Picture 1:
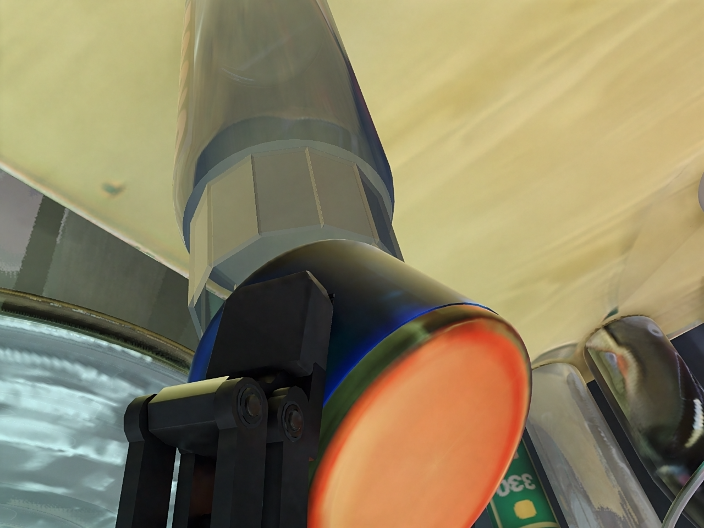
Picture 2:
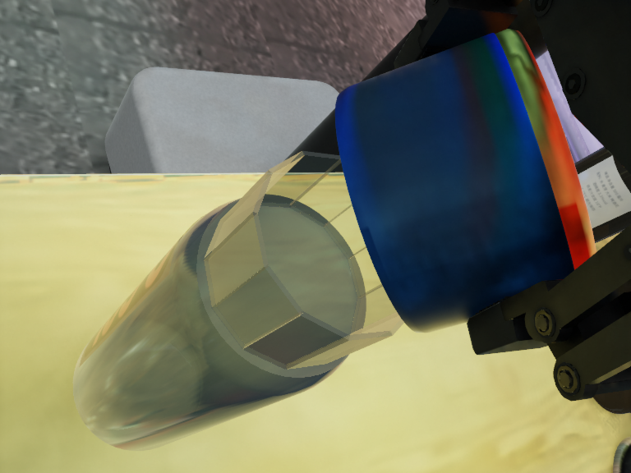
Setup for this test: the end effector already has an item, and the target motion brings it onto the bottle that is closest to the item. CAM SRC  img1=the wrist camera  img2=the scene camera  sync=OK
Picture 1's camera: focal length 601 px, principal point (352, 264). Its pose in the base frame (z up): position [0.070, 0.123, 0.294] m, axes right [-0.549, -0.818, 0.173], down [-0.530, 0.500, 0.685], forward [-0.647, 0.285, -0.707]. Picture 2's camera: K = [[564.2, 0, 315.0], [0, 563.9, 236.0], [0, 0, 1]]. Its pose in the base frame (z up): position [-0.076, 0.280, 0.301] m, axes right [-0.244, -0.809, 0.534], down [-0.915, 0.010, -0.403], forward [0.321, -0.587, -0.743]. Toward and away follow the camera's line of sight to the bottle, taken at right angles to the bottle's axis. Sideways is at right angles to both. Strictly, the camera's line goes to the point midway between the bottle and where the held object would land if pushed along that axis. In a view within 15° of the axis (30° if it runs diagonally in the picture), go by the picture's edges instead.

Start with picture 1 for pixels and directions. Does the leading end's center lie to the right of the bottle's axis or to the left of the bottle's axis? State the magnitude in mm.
left, 0.4 mm
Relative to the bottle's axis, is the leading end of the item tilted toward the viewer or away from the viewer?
away
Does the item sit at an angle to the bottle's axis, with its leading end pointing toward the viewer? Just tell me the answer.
no
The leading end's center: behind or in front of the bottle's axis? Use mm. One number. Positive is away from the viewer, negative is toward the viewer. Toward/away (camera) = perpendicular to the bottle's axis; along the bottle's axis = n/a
-0.1
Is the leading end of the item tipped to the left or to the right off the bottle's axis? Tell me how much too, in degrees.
left, 30 degrees
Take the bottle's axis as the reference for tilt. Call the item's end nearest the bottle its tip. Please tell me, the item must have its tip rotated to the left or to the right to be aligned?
To the right.
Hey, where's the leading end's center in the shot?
(310, 365)
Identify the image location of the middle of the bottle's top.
(303, 309)
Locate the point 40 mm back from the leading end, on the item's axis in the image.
(432, 461)
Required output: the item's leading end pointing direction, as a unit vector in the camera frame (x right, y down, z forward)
[-0.62, -0.33, 0.71]
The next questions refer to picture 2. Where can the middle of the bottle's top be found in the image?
(346, 239)
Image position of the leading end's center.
(386, 210)
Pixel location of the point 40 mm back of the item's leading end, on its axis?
(551, 157)
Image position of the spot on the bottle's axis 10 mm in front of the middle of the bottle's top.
(368, 224)
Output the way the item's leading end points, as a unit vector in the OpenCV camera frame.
[-0.90, 0.29, 0.32]
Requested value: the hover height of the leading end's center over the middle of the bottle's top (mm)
17.9 mm
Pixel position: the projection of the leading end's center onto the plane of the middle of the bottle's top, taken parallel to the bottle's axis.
(345, 239)
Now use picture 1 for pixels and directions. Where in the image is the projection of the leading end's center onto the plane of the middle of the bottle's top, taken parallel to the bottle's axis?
(301, 309)
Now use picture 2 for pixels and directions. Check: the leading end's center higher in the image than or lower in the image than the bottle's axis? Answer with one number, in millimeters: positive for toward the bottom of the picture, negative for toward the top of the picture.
-0.3
